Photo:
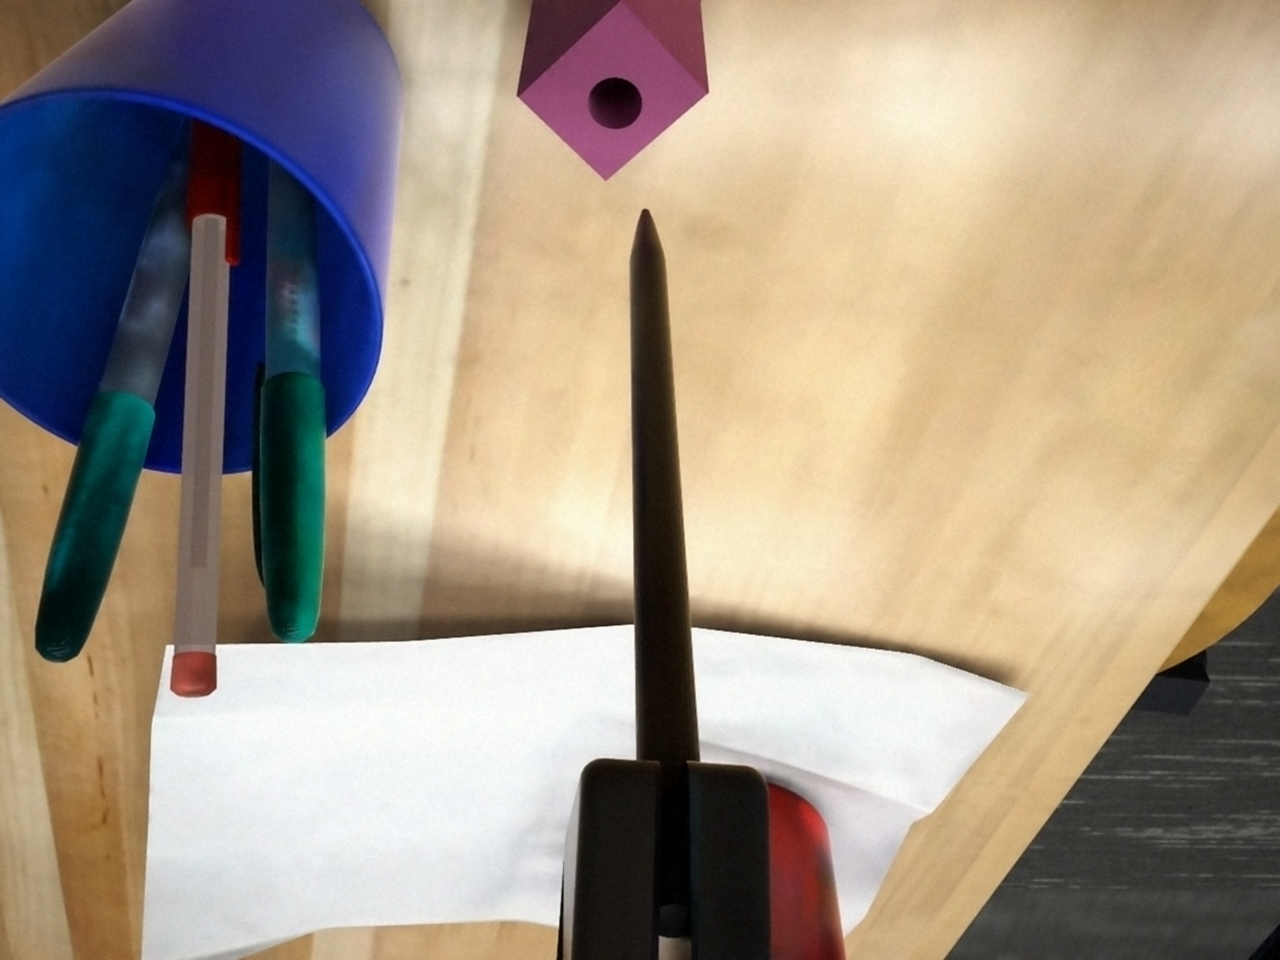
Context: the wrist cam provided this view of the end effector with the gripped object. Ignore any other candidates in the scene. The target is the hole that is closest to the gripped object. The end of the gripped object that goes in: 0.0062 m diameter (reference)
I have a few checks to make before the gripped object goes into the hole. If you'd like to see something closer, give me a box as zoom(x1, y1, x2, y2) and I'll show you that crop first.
zoom(420, 10, 780, 370)
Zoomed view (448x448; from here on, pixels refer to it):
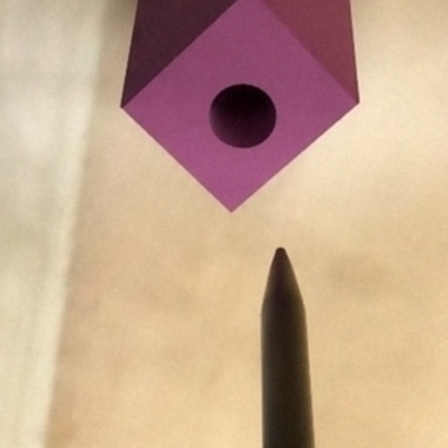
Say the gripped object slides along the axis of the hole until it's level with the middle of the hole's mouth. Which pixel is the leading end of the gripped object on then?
(280, 171)
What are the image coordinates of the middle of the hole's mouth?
(242, 116)
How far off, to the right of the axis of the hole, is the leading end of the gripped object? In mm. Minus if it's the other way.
5.9
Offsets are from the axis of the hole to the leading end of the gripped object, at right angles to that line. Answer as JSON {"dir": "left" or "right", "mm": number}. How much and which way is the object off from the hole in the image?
{"dir": "right", "mm": 5.9}
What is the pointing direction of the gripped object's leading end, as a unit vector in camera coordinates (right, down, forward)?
[-0.01, -0.57, 0.82]
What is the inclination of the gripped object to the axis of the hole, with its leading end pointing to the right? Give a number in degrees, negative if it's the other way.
-0.6
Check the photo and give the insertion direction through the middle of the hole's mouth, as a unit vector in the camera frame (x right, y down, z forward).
[0.00, -0.66, 0.75]
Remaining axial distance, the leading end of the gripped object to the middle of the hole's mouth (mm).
25.5 mm
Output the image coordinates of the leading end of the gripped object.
(280, 252)
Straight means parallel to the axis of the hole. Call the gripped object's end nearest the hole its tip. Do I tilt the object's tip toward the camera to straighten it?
Yes.
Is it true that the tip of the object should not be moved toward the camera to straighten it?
No
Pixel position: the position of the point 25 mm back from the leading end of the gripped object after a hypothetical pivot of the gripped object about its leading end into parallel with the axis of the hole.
(281, 345)
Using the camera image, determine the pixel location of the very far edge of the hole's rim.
(242, 148)
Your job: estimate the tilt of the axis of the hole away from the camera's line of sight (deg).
24.7
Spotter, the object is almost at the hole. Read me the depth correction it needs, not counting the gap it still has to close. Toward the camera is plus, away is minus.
+9.0 mm
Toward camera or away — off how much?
9.0 mm away from the camera.
